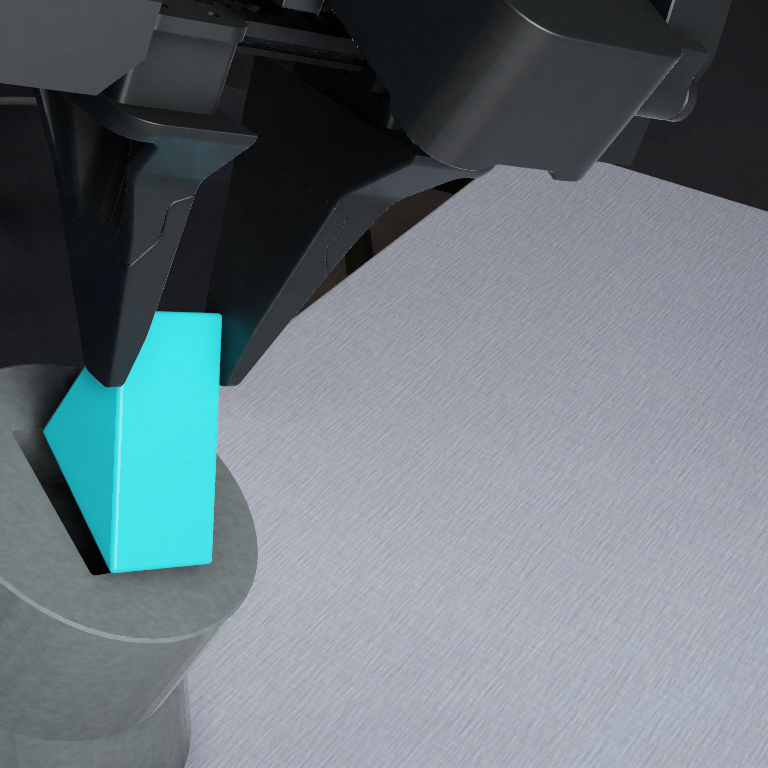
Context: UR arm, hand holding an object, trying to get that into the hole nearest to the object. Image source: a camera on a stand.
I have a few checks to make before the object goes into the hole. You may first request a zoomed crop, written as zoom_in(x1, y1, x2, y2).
zoom_in(0, 290, 320, 610)
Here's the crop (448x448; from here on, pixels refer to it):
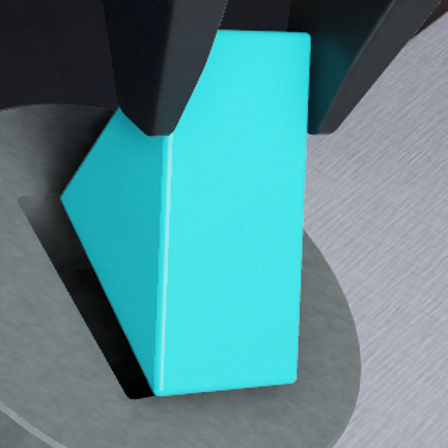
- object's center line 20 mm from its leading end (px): (232, 214)
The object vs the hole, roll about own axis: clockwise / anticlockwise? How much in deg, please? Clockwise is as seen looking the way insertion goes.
4° clockwise
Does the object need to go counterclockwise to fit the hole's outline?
Yes
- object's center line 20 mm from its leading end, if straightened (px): (229, 213)
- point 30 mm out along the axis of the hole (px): (224, 167)
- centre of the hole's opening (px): (143, 286)
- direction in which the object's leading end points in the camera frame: [-0.53, 0.65, 0.54]
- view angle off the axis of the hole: 48°
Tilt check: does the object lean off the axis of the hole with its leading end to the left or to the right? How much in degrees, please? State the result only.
1° left
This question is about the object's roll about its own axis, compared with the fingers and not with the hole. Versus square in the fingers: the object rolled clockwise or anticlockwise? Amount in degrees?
1° anticlockwise
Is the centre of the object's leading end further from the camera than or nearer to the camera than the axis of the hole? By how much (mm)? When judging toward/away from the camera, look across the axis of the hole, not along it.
0.3 mm nearer
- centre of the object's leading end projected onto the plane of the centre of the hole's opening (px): (166, 303)
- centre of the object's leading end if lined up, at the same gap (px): (151, 274)
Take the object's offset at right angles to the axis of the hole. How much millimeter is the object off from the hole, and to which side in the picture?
4.8 mm to the right
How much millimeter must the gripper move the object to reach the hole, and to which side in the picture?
4.8 mm to the left
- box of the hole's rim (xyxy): [15, 182, 270, 400]
